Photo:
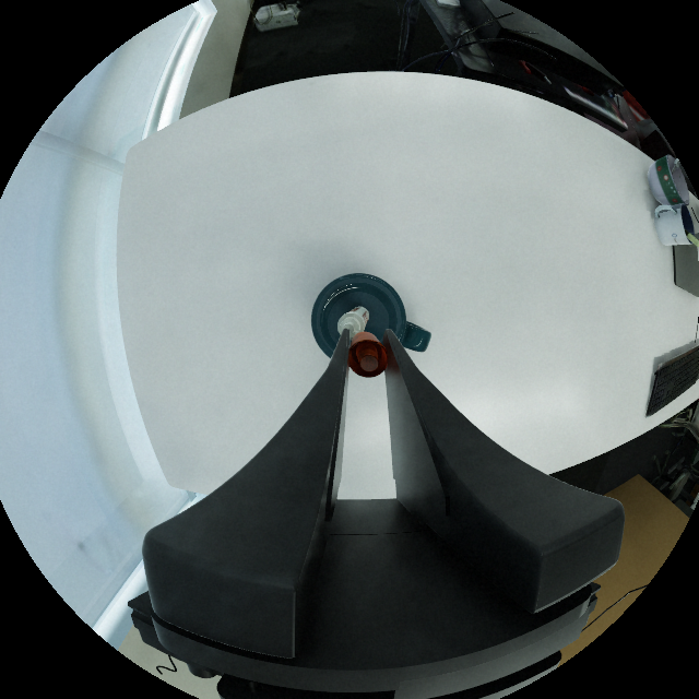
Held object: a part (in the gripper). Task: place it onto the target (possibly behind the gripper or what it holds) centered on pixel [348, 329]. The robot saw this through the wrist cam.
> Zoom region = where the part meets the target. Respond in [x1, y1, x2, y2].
[320, 300, 430, 410]
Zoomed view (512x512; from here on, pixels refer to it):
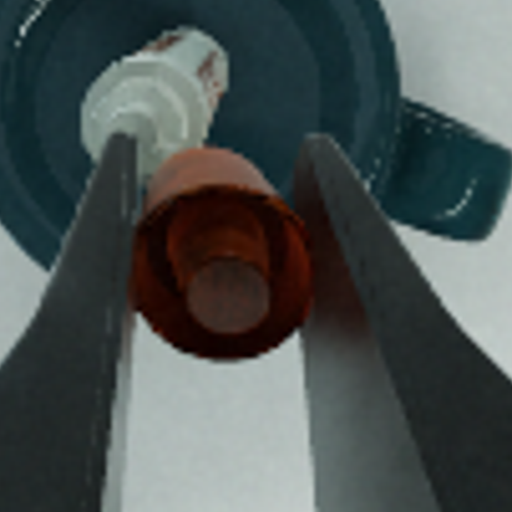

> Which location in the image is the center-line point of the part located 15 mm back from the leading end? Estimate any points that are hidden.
[210, 256]

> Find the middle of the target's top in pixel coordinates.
[131, 137]

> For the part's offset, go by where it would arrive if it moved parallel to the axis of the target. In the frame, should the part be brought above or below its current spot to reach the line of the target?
Above

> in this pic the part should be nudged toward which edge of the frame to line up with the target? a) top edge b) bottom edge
a

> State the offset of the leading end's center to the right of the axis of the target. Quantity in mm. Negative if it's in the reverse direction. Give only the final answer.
9

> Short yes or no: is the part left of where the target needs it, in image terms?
No

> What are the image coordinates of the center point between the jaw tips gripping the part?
[211, 152]

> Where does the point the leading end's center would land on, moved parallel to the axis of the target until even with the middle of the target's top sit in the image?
[208, 191]

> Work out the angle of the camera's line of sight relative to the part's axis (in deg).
19.1°

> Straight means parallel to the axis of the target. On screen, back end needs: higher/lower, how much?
Higher, 8.6°

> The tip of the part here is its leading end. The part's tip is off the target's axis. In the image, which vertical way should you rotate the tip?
Down

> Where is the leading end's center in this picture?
[208, 208]

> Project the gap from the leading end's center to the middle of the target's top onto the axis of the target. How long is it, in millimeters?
Hard to tell when looking along the axis: probably 6 to 21 mm. A look from the side would help.

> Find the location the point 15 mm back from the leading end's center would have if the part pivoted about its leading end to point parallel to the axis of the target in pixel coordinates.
[209, 235]
